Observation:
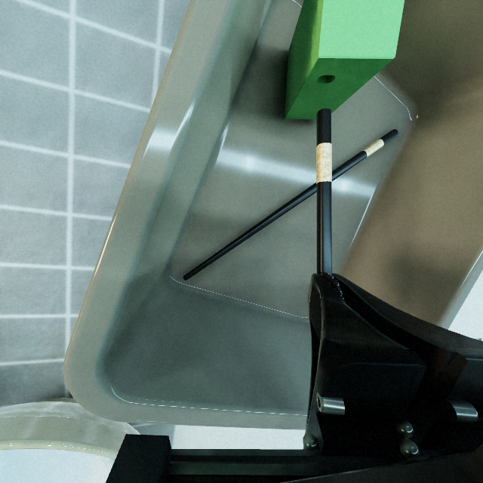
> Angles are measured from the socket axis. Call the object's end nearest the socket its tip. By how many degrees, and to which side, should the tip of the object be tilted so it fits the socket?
6° to the right

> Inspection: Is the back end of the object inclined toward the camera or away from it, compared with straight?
The back end is inclined 13° toward the camera.

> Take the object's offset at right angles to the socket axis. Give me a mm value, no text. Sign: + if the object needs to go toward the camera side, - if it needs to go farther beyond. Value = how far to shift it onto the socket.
4.8

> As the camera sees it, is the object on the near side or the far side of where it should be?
the far side
